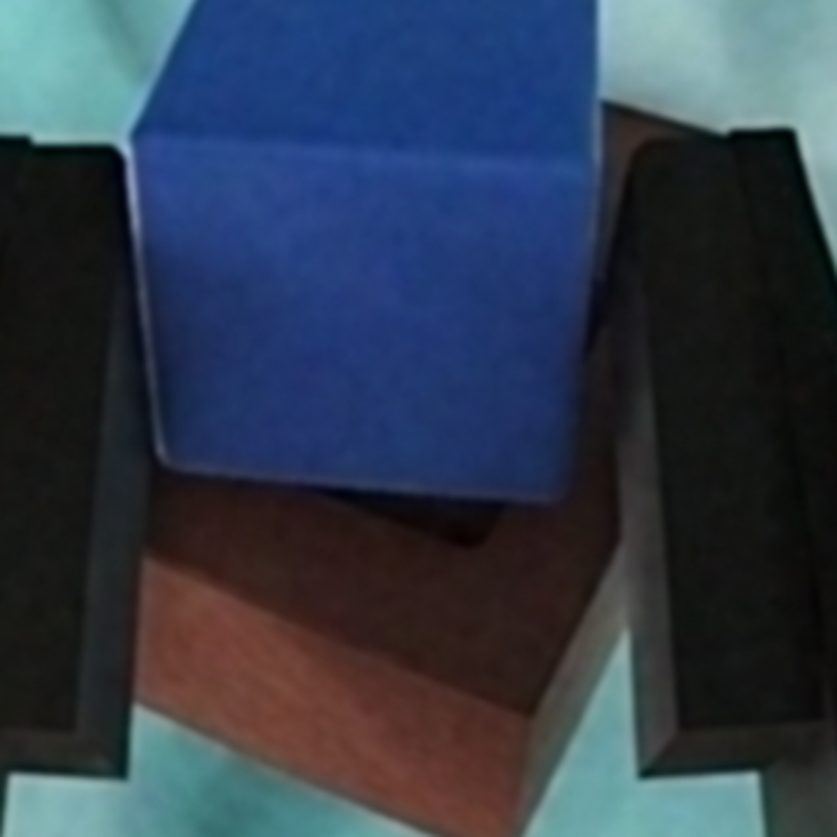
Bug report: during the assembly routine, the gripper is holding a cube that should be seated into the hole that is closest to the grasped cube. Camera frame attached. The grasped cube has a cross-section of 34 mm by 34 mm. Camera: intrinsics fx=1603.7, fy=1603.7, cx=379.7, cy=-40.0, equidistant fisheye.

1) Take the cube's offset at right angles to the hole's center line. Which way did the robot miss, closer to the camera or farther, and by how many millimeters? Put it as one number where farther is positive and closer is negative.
-10 mm
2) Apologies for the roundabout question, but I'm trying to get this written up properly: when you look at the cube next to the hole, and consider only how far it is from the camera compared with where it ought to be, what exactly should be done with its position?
Move it farther from the camera
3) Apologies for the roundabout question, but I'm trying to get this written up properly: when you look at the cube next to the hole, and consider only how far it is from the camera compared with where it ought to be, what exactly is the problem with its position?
It's too close to the camera
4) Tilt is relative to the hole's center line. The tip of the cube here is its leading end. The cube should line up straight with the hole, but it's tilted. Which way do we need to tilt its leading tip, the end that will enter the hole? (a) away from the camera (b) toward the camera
a
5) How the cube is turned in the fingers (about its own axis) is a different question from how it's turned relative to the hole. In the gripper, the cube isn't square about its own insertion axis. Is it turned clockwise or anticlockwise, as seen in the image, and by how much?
clockwise, 6°
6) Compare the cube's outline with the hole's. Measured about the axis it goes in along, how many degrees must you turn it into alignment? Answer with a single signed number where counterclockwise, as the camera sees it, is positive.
-19 degrees
